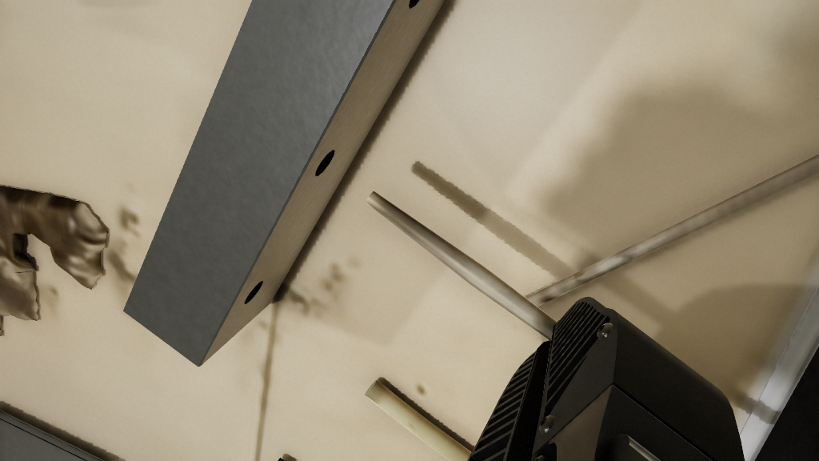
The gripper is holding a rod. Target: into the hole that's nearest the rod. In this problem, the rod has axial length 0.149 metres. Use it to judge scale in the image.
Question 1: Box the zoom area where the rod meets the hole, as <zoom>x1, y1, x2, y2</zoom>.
<zoom>300, 60, 500, 260</zoom>
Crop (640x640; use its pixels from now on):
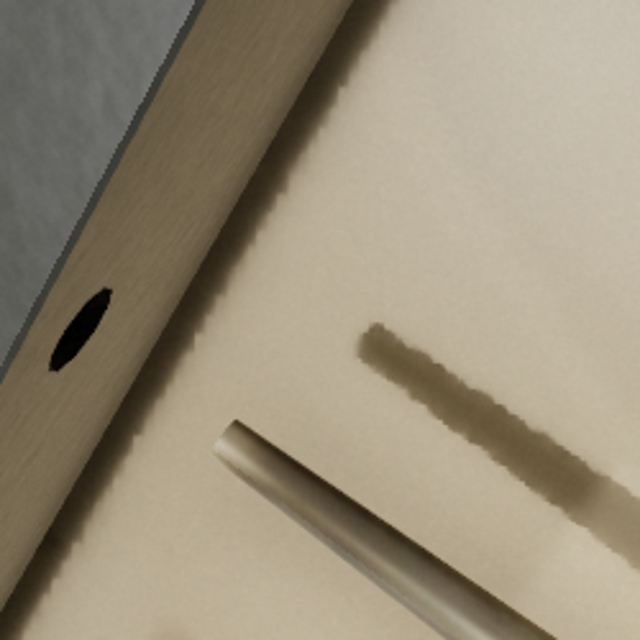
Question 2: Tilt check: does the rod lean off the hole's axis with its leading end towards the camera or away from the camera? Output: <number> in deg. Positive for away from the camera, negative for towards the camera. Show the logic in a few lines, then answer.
If it were straight, the rod would be seen about 82° from end-on
It's seen about 82° from end-on
Its rear end leans 82 - 82 = 0°
Answer: 0
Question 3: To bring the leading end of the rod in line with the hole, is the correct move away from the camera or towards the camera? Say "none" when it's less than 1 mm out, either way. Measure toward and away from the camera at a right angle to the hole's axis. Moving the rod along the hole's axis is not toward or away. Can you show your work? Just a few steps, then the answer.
Leading end at [223, 437], hole at [80, 330]
Gap along the axis ≈ 15.1 mm
Pushed straight in, it lands at [83, 336]
Its miss has a component of 5.8 px away from the camera
Scale that way ≈ 2.61 px/mm
Offset = 5.8 / 2.61 = 2.2 mm
Answer: Towards
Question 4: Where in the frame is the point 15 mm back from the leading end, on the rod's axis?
[363, 539]
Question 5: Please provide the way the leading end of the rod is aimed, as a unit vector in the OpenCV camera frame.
[-0.81, -0.59, 0.06]
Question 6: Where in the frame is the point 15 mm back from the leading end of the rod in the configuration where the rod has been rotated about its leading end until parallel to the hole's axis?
[365, 538]
